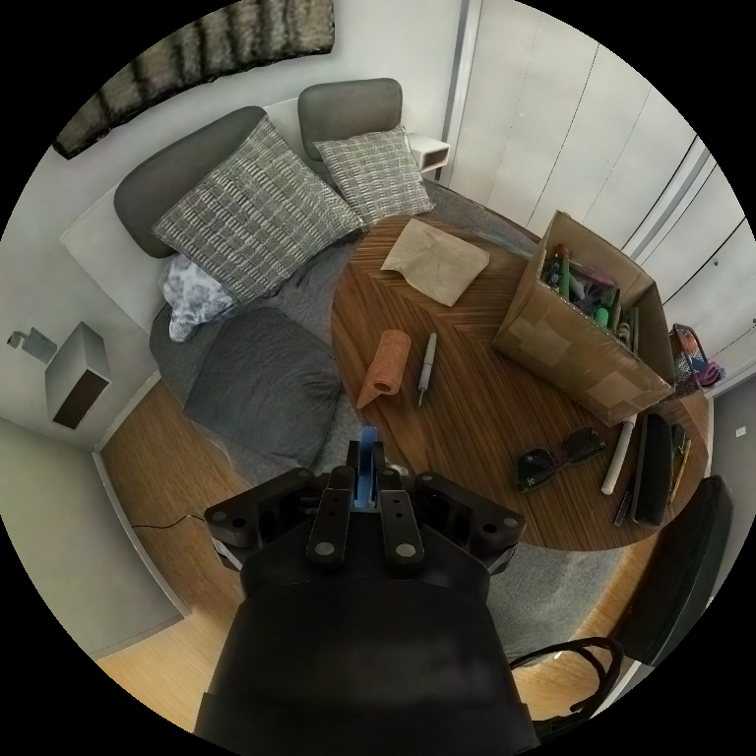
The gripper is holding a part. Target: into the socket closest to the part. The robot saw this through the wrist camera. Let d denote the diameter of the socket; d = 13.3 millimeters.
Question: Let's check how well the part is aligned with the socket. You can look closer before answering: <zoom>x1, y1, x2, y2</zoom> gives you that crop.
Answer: <zoom>310, 350, 440, 480</zoom>
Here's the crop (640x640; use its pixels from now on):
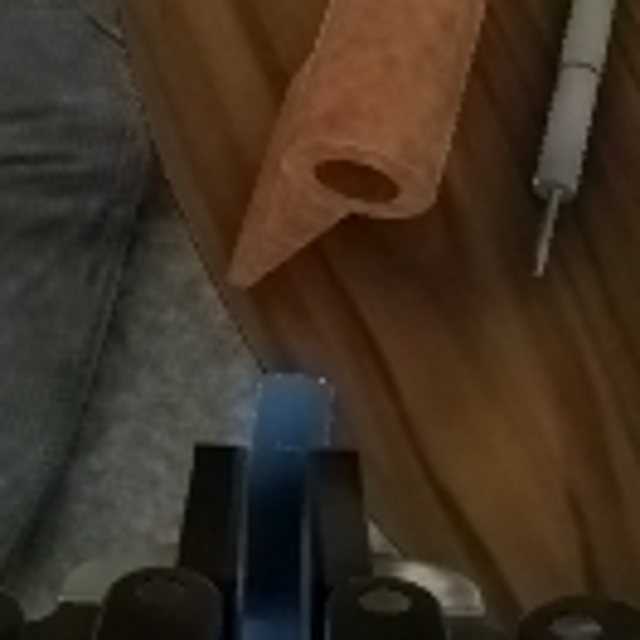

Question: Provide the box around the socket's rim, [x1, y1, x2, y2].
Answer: [312, 159, 400, 202]

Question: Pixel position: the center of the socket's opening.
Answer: [356, 181]

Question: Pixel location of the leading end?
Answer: [296, 382]

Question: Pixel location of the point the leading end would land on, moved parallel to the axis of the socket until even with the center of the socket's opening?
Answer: [355, 181]

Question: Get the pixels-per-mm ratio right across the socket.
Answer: 6.8

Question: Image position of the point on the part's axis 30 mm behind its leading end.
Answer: [270, 595]

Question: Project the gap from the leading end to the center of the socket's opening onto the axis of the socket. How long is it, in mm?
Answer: 31.9 mm

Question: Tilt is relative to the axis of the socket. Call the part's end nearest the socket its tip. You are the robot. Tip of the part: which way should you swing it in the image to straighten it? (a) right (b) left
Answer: a

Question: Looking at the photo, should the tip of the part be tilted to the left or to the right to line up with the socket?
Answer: To the right.

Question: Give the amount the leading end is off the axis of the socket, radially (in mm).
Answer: 0.1 mm
